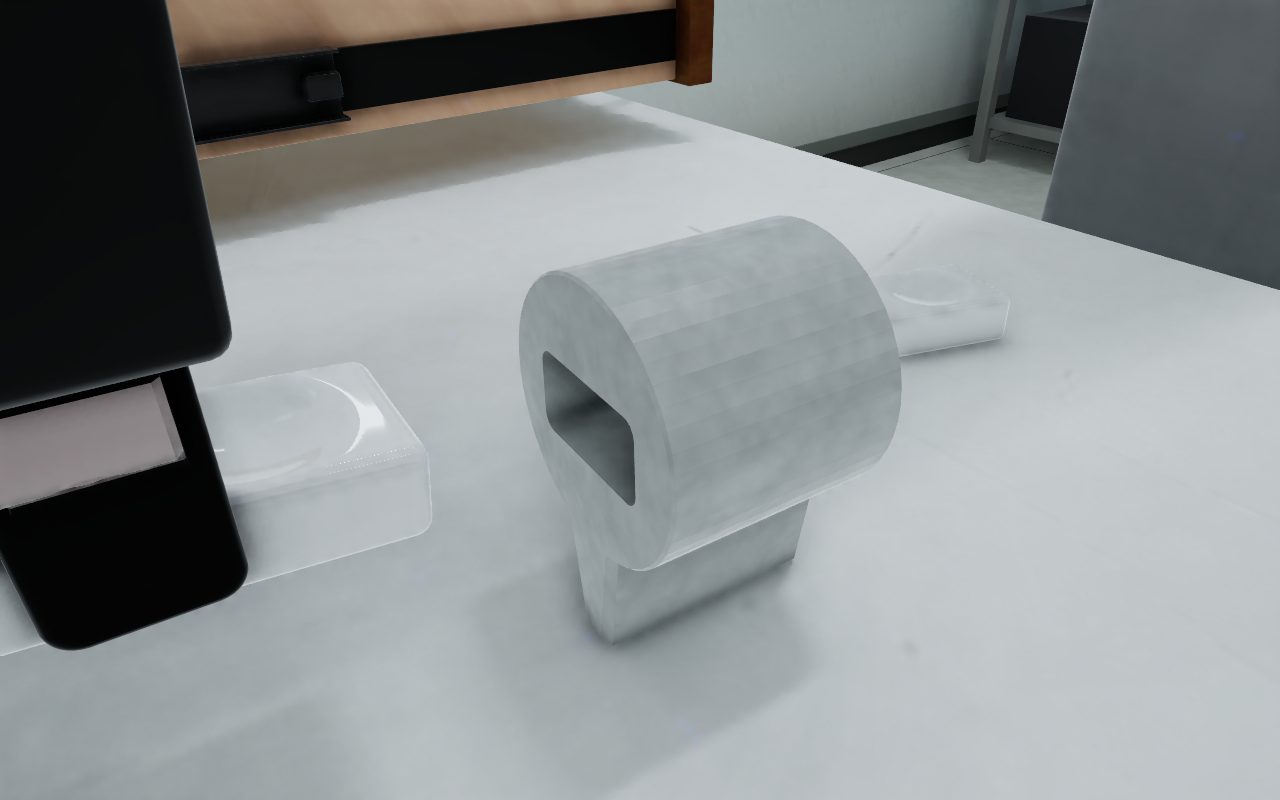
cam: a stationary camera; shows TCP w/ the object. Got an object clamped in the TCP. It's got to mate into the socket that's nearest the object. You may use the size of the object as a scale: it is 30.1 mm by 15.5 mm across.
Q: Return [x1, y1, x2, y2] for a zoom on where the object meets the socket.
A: [260, 180, 830, 750]
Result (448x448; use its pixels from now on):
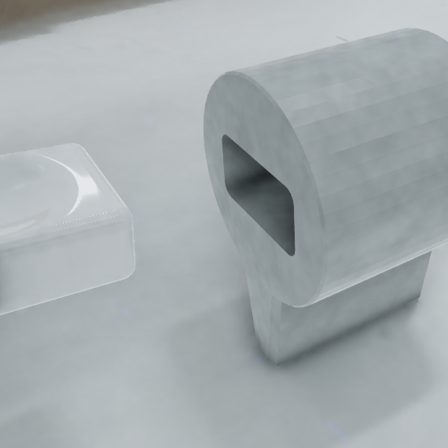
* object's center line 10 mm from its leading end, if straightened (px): (58,221)
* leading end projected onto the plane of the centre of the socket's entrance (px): (245,161)
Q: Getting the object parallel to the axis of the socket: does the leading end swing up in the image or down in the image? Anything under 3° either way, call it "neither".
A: up
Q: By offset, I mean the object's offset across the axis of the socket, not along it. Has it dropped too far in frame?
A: No
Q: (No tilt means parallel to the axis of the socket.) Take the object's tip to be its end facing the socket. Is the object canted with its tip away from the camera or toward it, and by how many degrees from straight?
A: Tip away from the camera, 5°
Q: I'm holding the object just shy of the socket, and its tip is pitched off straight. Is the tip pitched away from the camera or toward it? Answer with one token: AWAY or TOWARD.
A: AWAY
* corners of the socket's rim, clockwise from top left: (220,129), (294,193), (295,261), (225,191)
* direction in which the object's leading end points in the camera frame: [0.83, -0.20, 0.52]
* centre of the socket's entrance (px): (256,192)
